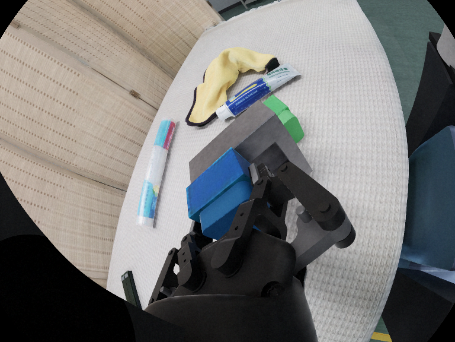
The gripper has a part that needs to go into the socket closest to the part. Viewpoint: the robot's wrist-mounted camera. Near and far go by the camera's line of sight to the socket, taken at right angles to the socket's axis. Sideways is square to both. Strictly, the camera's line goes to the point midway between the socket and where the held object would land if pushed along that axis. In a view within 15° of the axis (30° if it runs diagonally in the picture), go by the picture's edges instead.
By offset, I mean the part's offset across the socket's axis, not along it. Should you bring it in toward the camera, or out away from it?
Out away from it
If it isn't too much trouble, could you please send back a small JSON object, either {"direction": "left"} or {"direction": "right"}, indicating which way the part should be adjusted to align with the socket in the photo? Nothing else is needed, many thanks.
{"direction": "right"}
